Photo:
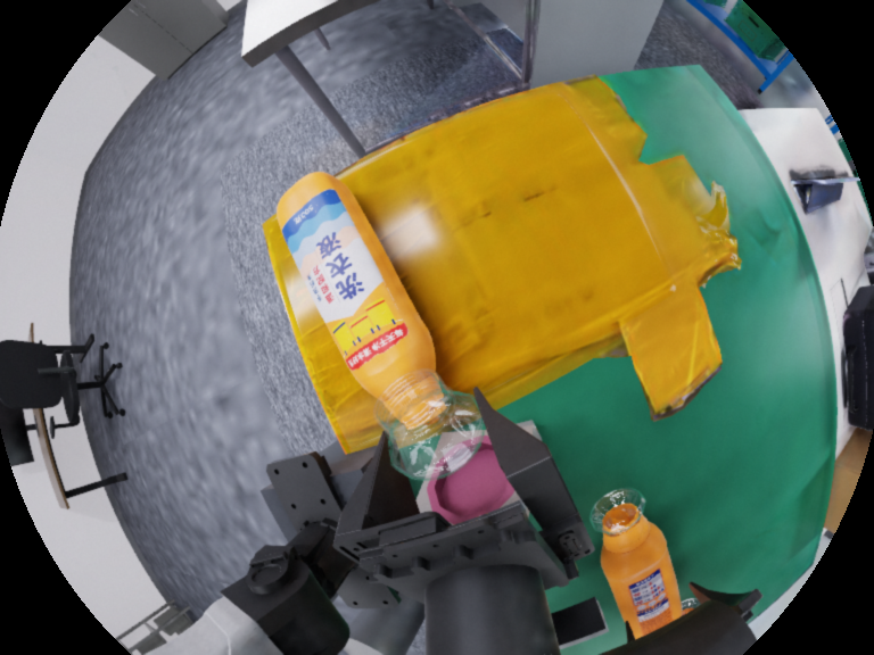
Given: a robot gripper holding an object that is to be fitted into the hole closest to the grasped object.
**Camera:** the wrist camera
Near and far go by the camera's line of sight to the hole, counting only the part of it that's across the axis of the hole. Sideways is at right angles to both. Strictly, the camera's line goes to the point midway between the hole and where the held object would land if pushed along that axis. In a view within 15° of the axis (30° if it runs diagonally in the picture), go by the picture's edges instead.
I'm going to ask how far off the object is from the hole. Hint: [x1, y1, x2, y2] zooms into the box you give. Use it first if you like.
[360, 390, 570, 600]
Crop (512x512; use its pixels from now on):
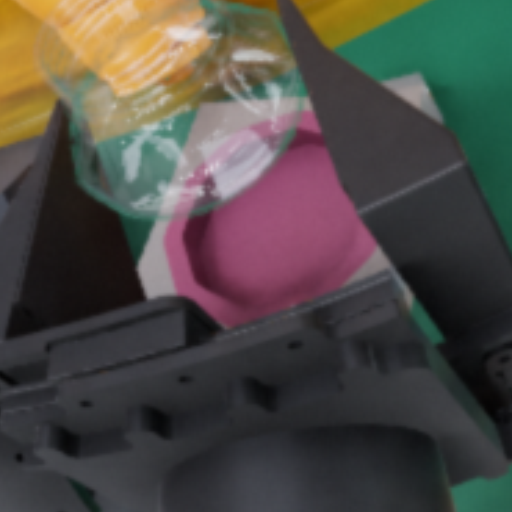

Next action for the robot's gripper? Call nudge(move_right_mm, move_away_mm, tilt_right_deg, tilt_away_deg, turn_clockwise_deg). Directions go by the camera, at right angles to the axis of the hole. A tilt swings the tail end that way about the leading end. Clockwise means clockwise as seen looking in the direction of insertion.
nudge(-3.9, 14.3, -3, 0, 0)

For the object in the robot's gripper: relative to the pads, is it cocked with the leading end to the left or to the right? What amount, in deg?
1 deg left

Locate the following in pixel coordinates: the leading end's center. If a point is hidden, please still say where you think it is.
(197, 121)

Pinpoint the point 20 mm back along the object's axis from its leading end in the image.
(159, 74)

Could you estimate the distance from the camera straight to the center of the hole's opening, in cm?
25.4 cm

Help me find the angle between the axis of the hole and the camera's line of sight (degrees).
39

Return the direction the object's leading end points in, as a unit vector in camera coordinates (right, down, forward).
[0.47, 0.78, 0.41]

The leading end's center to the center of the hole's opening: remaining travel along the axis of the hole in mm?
65.1 mm

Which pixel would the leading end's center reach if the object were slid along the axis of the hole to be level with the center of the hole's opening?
(304, 228)

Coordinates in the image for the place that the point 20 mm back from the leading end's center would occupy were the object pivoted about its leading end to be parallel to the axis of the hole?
(155, 76)
